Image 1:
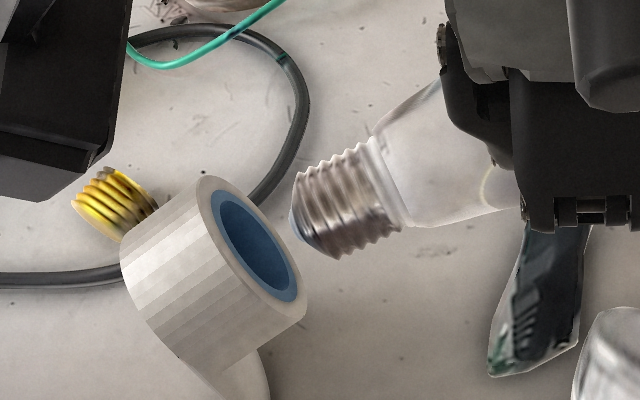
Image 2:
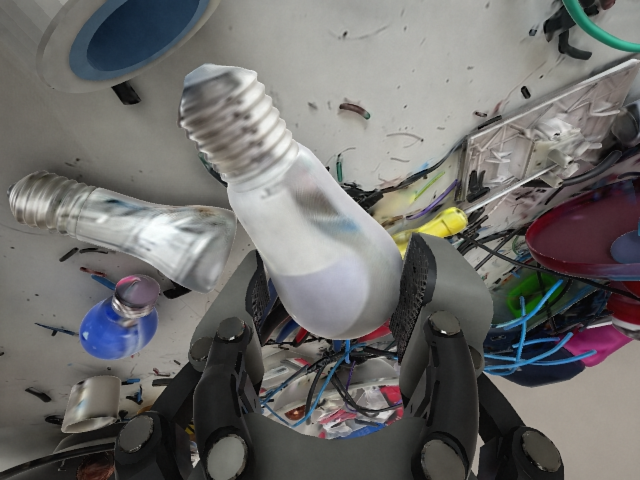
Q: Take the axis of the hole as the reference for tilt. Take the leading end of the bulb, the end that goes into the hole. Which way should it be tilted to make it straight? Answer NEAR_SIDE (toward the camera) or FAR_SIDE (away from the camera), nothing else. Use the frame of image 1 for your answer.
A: FAR_SIDE
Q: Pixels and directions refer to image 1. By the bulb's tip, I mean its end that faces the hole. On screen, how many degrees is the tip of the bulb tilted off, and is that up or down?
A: 10°, up
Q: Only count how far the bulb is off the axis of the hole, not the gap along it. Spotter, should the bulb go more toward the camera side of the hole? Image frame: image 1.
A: Yes
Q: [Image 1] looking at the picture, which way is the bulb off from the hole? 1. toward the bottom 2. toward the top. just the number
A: 1
